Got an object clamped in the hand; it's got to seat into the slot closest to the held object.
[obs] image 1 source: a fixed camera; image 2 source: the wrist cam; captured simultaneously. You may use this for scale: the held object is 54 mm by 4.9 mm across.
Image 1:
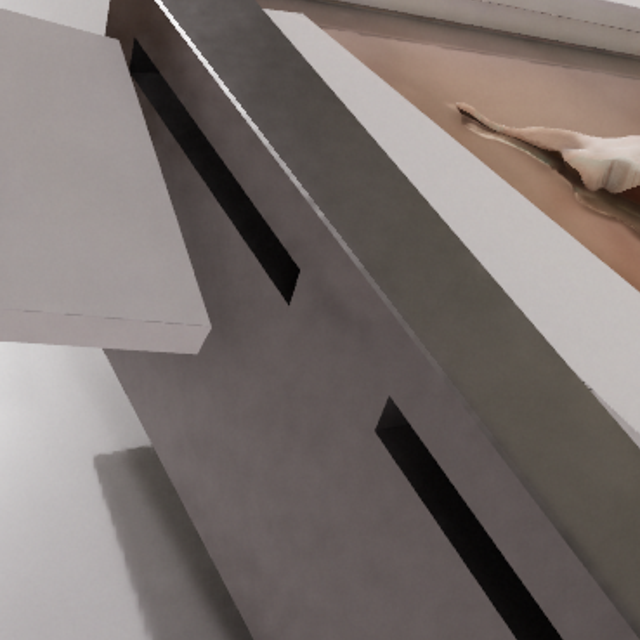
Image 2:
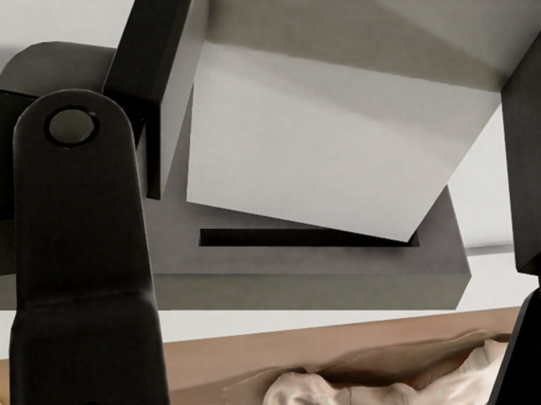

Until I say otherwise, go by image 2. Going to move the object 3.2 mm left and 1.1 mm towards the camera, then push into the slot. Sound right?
No. That move goes the wrong way. Tilt the object's tail end 8° left and 7° away from the camera, pivoting on its leading end. Roll it 8° counterclockwise, as seen from its tail end. Shift the object 3.2 mm right and 1.1 mm towards the camera. Then slide it straight in.
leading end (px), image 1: (154, 182)
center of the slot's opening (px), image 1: (205, 159)
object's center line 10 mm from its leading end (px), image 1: (70, 167)
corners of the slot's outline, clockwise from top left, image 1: (134, 36), (300, 270), (289, 306), (128, 71)
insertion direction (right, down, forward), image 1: [0.73, -0.13, 0.67]
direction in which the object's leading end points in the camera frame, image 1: [0.73, 0.05, 0.68]
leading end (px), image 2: (298, 213)
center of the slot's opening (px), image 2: (309, 237)
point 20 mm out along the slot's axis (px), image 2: (315, 184)
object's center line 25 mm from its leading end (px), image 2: (320, 152)
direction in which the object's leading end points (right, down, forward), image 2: [-0.14, 0.53, 0.84]
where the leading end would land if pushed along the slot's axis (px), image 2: (296, 233)
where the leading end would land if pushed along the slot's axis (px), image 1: (211, 182)

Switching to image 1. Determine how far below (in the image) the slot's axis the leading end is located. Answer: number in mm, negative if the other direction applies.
+2.9

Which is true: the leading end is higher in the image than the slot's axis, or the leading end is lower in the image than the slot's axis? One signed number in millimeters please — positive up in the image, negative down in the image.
-2.9
